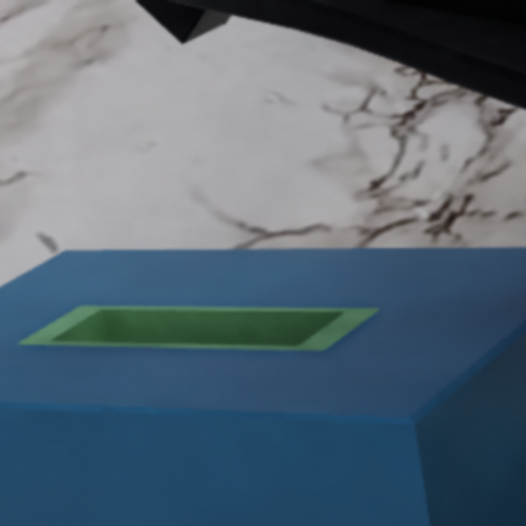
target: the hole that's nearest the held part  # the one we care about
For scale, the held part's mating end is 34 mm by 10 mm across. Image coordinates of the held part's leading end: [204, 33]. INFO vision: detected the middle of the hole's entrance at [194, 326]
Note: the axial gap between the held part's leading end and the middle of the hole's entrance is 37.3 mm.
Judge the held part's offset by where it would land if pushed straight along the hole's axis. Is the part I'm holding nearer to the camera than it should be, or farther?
It's nearer than it should be.

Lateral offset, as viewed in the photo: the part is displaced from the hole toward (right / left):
Right

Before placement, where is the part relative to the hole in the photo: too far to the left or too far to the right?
It's too far to the right.

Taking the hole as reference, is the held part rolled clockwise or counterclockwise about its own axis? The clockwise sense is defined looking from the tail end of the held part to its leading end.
clockwise

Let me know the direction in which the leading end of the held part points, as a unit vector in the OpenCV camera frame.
[0.19, 0.94, 0.29]

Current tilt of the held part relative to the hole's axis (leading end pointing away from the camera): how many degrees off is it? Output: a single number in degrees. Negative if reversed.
0.8

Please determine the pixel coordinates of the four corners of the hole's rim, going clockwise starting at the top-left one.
[48, 341], [100, 309], [345, 312], [298, 346]

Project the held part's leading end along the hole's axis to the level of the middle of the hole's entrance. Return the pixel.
[253, 328]
